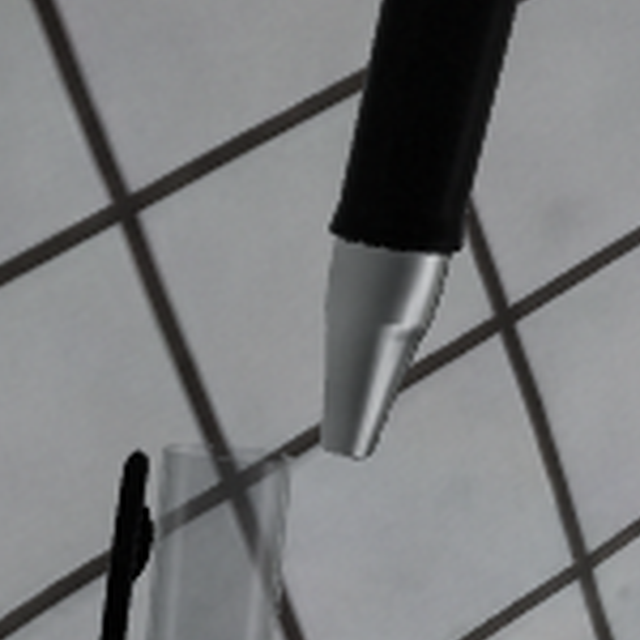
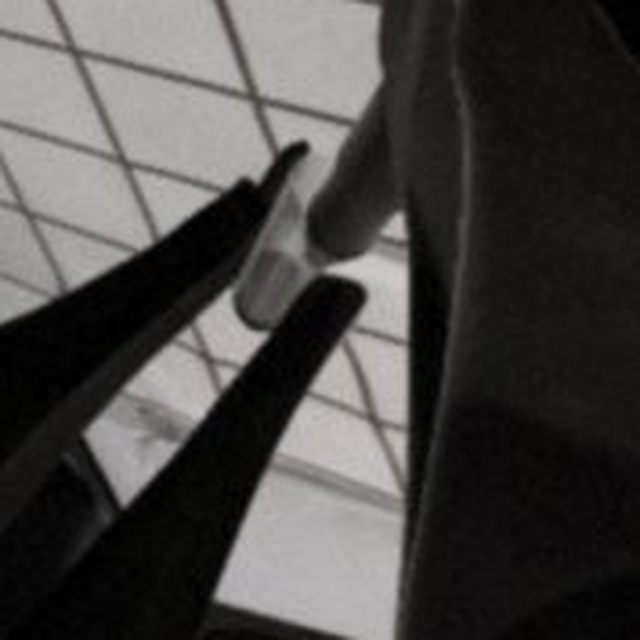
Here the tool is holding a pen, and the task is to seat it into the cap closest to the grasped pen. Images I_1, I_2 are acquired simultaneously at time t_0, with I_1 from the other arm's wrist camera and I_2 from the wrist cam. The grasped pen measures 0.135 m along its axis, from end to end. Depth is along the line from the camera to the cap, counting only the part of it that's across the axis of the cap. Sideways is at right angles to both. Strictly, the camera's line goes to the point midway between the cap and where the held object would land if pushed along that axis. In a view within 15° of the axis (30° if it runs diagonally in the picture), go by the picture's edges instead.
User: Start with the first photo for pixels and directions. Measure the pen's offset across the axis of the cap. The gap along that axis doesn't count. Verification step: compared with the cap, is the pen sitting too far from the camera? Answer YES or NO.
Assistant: NO

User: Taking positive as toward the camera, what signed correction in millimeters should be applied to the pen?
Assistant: -5.9 mm

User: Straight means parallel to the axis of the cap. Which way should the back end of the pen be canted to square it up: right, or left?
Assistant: It should be canted left.

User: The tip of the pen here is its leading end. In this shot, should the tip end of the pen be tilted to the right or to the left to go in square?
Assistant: It should be tilted to the right.

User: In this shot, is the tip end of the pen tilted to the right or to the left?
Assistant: It's tilted to the left.

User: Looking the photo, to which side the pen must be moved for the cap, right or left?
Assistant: Left

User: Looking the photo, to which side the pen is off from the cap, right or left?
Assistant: Right

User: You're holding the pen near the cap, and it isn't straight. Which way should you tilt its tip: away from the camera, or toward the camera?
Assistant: toward
